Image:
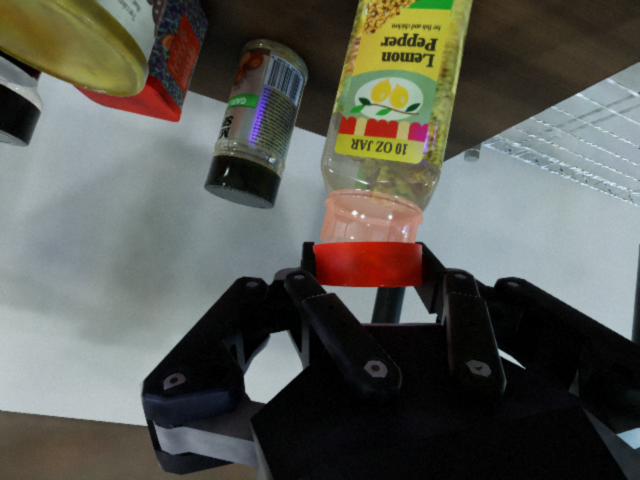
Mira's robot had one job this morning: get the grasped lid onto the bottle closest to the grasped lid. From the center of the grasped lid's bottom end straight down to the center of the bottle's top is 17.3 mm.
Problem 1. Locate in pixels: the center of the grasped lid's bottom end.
(365, 245)
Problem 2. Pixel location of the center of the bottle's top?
(372, 214)
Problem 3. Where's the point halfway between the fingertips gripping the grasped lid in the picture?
(360, 256)
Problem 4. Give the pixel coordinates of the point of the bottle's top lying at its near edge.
(374, 200)
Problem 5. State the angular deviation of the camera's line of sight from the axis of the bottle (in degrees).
76
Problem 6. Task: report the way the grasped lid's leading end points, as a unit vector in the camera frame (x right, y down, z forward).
[0.00, -1.00, 0.09]
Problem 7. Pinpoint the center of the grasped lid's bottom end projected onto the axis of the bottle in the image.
(365, 246)
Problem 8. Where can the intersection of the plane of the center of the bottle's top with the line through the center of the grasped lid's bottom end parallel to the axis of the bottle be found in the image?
(372, 214)
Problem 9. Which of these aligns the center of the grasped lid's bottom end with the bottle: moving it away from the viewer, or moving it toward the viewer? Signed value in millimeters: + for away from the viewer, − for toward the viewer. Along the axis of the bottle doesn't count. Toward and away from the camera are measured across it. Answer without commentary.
0.6
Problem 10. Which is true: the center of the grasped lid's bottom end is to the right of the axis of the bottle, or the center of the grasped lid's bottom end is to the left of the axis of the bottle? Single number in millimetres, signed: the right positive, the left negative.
0.2
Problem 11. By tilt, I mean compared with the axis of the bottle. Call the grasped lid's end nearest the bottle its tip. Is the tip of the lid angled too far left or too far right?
Too far left
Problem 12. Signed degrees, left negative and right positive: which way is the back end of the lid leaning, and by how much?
+12°
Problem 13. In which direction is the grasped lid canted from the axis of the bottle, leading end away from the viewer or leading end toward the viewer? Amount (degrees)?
4° toward
